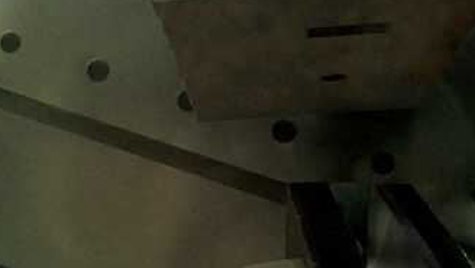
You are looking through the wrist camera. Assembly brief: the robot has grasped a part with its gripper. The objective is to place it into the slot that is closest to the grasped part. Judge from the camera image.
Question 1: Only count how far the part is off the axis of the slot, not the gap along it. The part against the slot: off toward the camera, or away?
away
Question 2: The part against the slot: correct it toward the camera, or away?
toward the camera
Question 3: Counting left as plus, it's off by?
4 mm
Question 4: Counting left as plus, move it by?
-4 mm
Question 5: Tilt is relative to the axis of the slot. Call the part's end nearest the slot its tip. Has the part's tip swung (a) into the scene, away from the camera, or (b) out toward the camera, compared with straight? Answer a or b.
a
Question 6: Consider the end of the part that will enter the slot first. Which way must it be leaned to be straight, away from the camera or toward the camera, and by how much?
Toward the camera, 3°
